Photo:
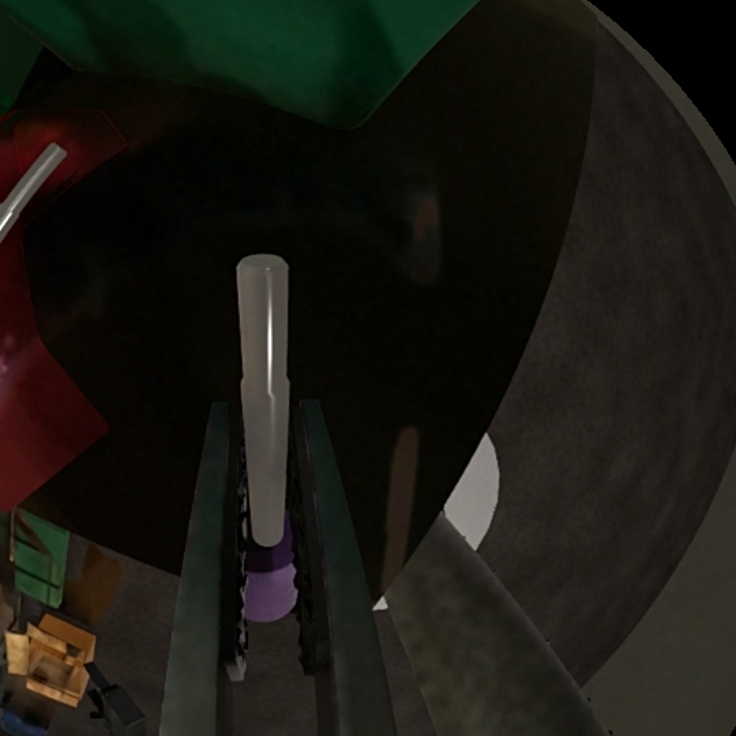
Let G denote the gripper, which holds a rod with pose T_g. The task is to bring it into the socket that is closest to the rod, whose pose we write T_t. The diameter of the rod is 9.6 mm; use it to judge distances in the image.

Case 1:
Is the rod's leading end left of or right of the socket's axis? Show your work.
Leading end at (267, 535), socket at (261, 536)
Gap along the axis ≈ 3.3 mm
Pushed straight in, it lands at (267, 541)
Its miss has a component of 6.8 px right
Scale that way ≈ 3.12 px/mm
Offset = 6.8 / 3.12 = 2.2 mm
Answer: Right
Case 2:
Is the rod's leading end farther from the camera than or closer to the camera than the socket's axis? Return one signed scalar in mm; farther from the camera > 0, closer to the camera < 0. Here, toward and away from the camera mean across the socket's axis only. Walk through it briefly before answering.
Leading end at (267, 535), socket at (261, 536)
Gap along the axis ≈ 3.3 mm
Pushed straight in, it lands at (267, 541)
Its miss has a component of 5.1 px closer to the camera
Scale that way ≈ 2.54 px/mm
Offset = 5.1 / 2.54 = 2.0 mm
Answer: -2.0
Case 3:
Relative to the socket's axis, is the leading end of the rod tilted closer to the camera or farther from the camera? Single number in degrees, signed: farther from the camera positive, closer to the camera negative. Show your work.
Leading end at (267, 535)
50 mm back along its center line: (265, 416)
If it were straight, that would be at (265, 402)
The difference has a component of 13.1 px closer to the camera
At about 2.7 px/mm, that's 13.1 / 2.7 = 4.9 mm
Its back end leans asin(4.9 / 50) = 6° that way, so its leading end points farther from the camera
Answer: +6
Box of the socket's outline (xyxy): [244, 523, 277, 549]
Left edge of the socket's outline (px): (244, 536)
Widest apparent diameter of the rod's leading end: 31 px
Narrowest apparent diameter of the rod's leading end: 26 px
